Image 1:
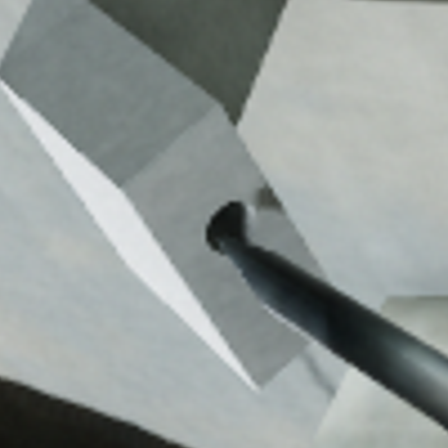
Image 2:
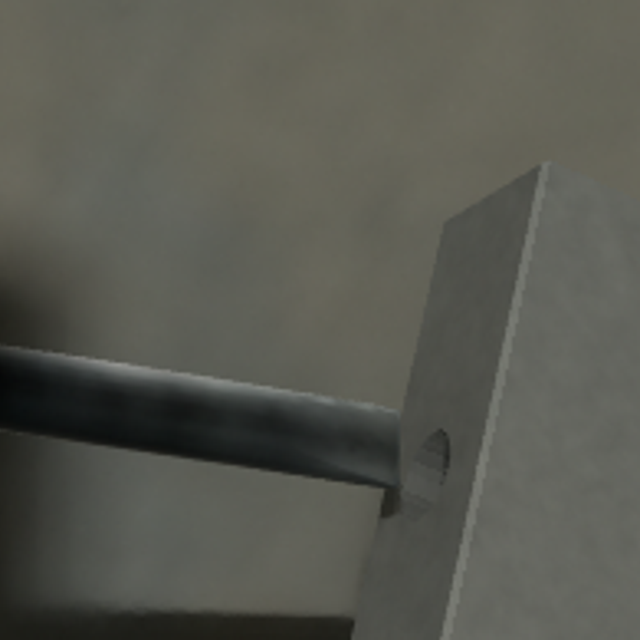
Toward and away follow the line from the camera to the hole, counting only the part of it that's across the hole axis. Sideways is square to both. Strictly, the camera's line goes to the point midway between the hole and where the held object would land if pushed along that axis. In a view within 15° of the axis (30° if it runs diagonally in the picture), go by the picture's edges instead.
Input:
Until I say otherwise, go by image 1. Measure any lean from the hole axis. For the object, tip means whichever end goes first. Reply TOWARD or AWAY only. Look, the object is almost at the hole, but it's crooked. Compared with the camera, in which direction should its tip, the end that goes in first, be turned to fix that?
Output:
TOWARD
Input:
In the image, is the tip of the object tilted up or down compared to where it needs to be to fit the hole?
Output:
down
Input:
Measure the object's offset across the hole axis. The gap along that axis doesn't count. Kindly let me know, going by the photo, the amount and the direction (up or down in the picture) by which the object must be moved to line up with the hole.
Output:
Up, 2.1 mm
